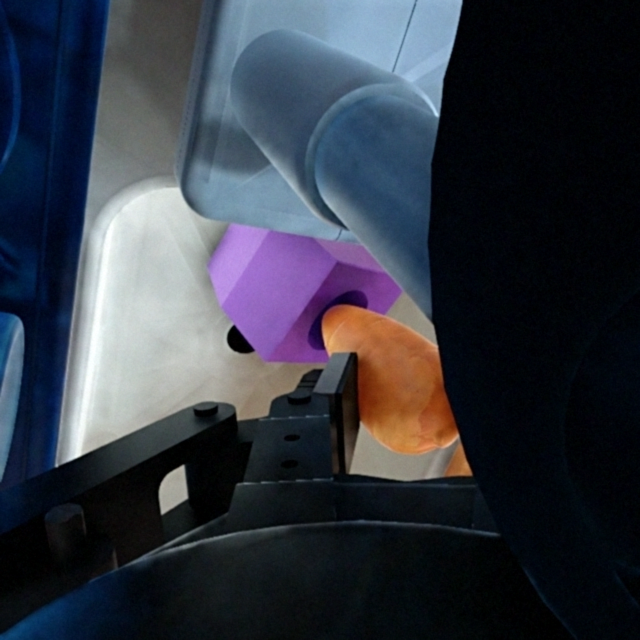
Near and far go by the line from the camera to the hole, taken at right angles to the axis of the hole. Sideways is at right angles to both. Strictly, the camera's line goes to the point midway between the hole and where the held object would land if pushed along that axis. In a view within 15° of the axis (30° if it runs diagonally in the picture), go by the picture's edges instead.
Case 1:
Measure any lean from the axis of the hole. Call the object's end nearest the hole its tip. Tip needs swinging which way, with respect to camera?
Toward the camera.

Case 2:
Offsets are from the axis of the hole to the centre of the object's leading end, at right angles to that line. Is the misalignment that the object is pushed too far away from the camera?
No

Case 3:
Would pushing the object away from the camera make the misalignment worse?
No
